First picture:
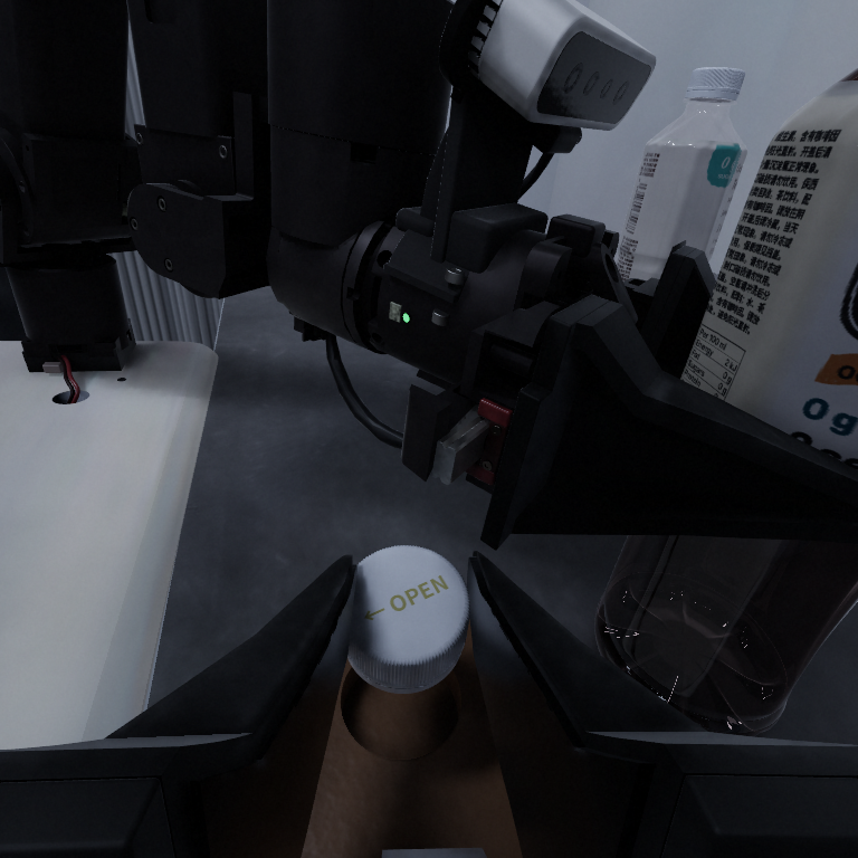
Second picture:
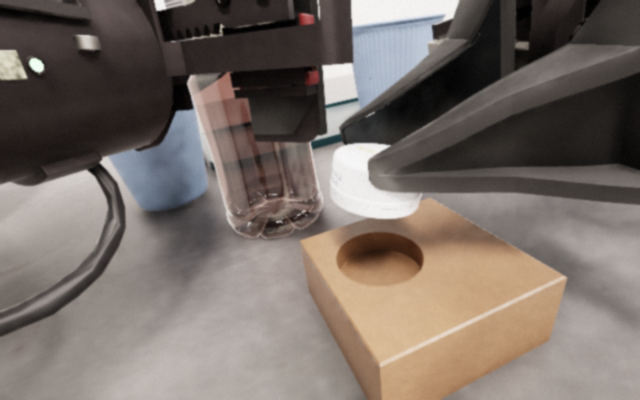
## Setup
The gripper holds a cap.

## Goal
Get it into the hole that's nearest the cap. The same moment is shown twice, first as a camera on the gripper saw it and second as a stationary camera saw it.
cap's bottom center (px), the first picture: (404, 629)
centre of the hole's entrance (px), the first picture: (401, 694)
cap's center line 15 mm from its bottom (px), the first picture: (405, 598)
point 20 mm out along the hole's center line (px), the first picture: (404, 647)
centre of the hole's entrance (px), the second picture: (378, 256)
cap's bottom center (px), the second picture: (373, 197)
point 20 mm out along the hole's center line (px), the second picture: (376, 210)
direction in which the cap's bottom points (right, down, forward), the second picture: [-0.07, 0.90, 0.44]
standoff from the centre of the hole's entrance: 25.6 mm
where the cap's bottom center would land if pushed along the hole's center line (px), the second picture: (376, 257)
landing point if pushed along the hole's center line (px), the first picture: (399, 691)
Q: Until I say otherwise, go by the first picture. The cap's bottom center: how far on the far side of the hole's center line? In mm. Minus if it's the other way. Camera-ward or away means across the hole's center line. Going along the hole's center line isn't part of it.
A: 1.0
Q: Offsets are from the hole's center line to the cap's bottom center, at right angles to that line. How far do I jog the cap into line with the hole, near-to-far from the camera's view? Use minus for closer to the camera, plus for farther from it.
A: -1.0 mm
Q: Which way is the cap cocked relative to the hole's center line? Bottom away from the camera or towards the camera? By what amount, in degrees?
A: away, 11 degrees
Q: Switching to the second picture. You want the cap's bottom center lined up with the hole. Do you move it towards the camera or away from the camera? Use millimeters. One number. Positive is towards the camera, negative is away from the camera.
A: -0.8
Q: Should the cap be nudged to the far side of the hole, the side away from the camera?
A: Yes
